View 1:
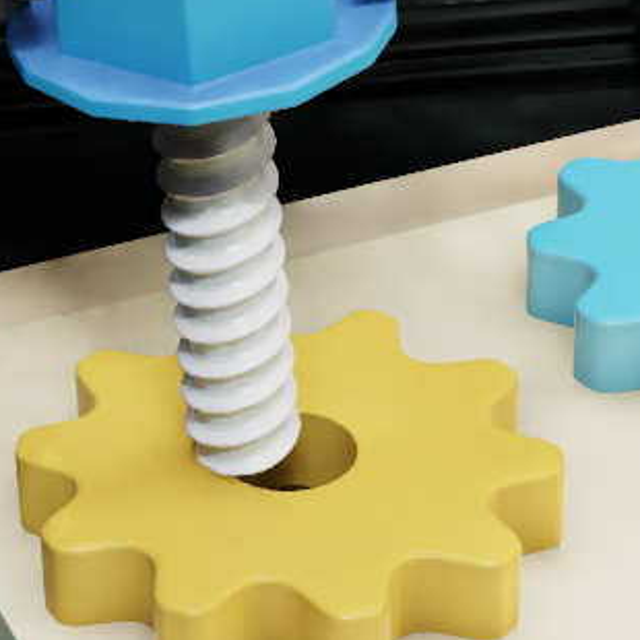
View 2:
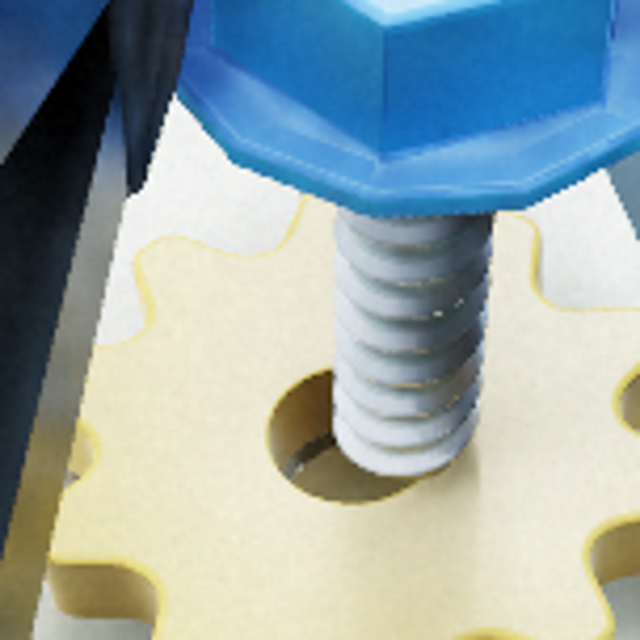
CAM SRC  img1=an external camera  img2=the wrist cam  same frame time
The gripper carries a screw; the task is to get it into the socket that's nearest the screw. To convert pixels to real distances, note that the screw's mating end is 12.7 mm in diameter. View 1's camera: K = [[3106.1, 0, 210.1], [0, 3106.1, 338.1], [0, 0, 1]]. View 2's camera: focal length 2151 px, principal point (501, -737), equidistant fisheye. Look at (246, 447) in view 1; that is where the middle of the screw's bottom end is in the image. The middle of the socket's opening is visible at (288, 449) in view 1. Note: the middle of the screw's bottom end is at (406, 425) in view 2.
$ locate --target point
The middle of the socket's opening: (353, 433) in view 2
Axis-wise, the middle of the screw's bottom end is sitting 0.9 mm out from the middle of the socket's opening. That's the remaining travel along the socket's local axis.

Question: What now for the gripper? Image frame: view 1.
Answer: Swing the screw's top 3° right, pivoting on its lower end. Shift the screw 4.1 mm right and 0.6 mm away from the camera. Then guide it straight in.
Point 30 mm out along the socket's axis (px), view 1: (282, 184)
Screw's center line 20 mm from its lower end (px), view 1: (229, 277)
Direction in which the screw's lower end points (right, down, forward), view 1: [0.09, 0.82, 0.57]
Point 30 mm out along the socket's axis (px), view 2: (329, 197)
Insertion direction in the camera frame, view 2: [0.01, 0.91, 0.42]
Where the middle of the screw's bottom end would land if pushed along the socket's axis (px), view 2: (406, 431)
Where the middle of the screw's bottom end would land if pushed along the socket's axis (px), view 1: (246, 454)
